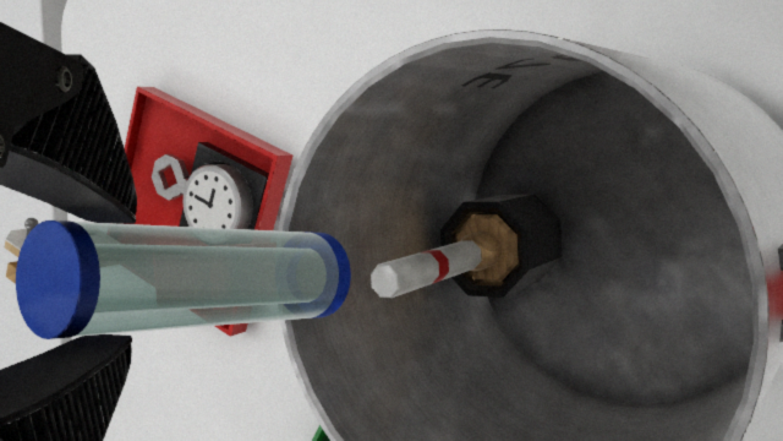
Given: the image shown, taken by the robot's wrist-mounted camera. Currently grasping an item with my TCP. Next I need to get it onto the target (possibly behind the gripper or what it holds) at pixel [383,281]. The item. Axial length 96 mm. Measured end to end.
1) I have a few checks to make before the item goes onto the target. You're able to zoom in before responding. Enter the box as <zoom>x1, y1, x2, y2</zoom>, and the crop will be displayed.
<zoom>230, 170, 470, 410</zoom>
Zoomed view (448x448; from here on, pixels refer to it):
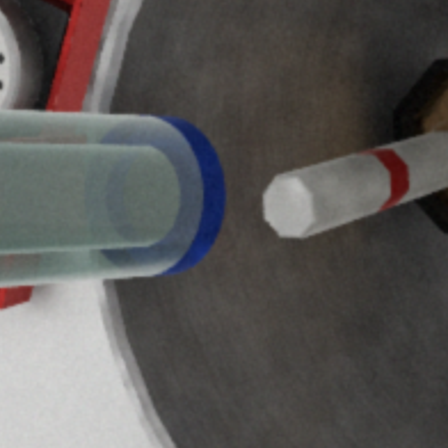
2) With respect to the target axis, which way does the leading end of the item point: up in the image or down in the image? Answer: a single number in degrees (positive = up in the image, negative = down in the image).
-9.4
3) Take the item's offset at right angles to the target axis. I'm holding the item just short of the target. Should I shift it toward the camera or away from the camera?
I should shift it toward the camera.
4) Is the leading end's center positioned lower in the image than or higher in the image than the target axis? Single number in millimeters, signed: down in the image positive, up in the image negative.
-8
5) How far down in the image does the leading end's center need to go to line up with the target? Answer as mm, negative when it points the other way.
8
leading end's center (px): (165,195)
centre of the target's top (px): (287,207)
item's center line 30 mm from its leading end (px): (40,197)
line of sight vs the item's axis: 41.7°
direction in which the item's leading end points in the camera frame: [0.60, 0.04, 0.80]
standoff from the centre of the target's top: 29 mm
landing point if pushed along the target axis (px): (257,170)
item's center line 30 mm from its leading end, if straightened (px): (51,225)
